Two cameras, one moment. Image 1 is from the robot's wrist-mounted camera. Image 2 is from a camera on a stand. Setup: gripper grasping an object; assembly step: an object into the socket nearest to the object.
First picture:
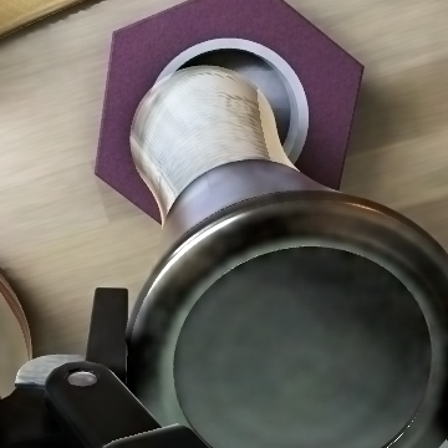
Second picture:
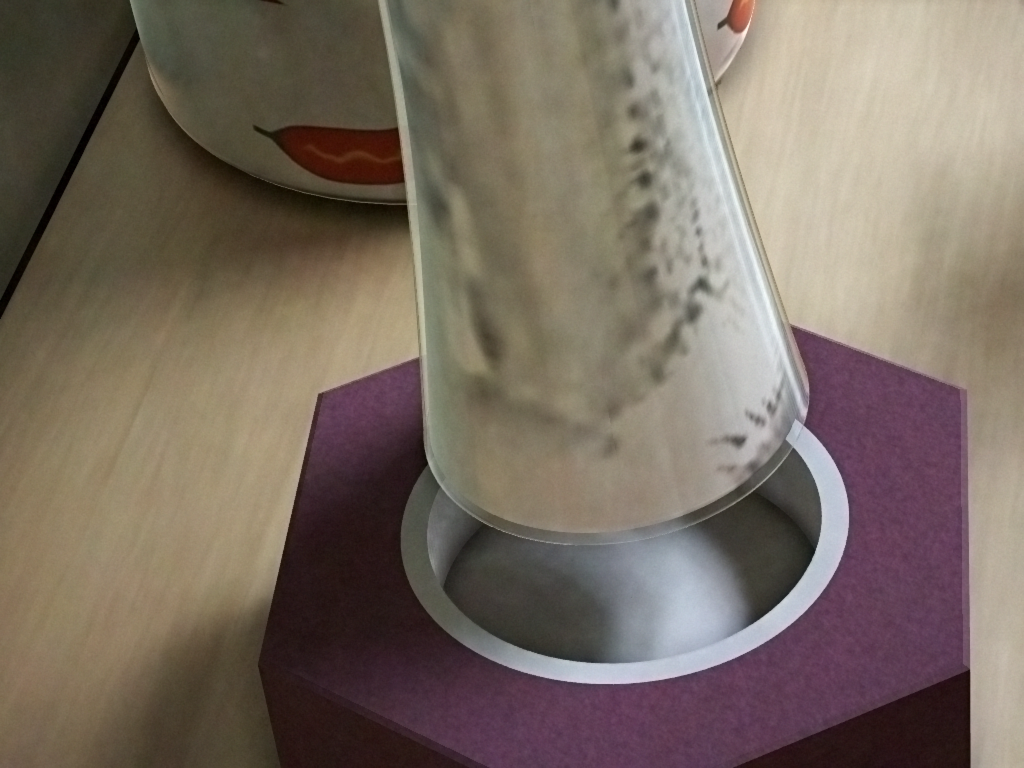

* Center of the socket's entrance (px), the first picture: x=226, y=121
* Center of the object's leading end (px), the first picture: x=202, y=138
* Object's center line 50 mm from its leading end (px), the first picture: x=216, y=169
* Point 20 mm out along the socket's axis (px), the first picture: x=232, y=127
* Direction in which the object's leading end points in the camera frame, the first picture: [0.02, -0.28, 0.96]
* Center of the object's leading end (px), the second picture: x=616, y=415
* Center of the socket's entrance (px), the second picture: x=623, y=520
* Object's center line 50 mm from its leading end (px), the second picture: x=567, y=164
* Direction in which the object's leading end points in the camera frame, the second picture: [0.17, 0.76, 0.63]
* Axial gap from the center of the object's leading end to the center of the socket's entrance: 11 mm
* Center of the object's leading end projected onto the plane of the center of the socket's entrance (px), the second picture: x=621, y=466
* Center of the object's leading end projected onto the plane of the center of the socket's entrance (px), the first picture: x=200, y=134
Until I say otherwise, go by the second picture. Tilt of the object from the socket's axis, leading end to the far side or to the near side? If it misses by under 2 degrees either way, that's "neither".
neither
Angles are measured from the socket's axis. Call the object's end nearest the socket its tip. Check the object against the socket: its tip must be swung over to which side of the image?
Left
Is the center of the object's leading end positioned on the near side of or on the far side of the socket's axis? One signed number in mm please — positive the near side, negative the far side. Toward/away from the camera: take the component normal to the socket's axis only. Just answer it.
-13
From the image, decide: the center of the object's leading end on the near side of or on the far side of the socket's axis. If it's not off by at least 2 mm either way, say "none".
Far side
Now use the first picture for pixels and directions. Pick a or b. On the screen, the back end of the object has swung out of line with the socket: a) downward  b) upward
a
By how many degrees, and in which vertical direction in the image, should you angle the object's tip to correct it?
4° down
